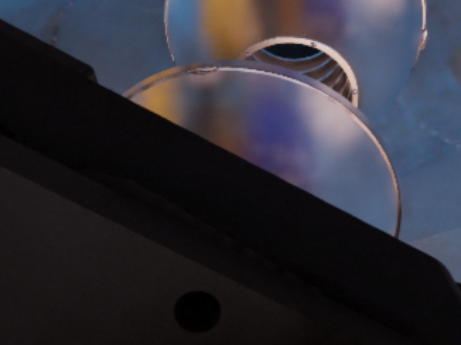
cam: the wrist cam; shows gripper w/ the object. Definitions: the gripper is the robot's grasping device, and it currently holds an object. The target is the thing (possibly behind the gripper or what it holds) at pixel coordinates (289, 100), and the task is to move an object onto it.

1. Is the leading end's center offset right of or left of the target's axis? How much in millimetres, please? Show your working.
Leading end at (236, 206), target at (289, 100)
Gap along the axis ≈ 18.2 mm
Pushed straight on, it lands at (243, 162)
Its miss has a component of 39.5 px left
Scale that way ≈ 4.3 px/mm
Offset = 39.5 / 4.3 = 9.2 mm
So: Left, 9.2 mm
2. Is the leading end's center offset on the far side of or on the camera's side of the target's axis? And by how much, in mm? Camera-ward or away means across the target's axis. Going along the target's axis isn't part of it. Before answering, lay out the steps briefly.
Leading end at (236, 206), target at (289, 100)
Gap along the axis ≈ 18.2 mm
Pushed straight on, it lands at (243, 162)
Its miss has a component of 65.8 px away from the camera
Scale that way ≈ 3.69 px/mm
Offset = 65.8 / 3.69 = 17.8 mm
So: Far side, 17.8 mm
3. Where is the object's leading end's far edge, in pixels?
(226, 326)
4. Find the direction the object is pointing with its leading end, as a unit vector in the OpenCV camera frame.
[0.12, -0.51, 0.85]
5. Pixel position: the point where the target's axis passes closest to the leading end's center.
(286, 142)
